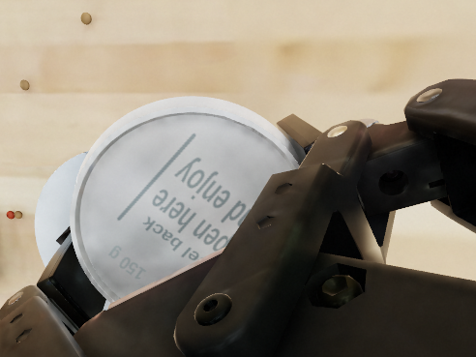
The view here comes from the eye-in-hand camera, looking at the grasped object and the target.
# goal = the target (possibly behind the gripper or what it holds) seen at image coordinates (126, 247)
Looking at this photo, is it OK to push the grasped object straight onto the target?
Not yet. Swing the grasped object's back end 11° left, pivoting on its leading end. Move the grasped object 0.0280 m left and 0.0158 m toward the bottom of the picture. Then guide it straight on.
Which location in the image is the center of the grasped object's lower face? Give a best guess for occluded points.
(194, 220)
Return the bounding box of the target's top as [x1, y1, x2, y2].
[33, 146, 226, 330]
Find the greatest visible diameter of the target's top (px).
202 px
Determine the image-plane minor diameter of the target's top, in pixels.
168 px
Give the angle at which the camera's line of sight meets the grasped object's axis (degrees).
22°
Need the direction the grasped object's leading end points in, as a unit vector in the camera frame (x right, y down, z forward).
[-0.02, -0.36, 0.93]
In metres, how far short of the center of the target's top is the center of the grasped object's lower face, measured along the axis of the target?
0.0073 m
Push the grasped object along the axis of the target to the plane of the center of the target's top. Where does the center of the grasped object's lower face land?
(198, 213)
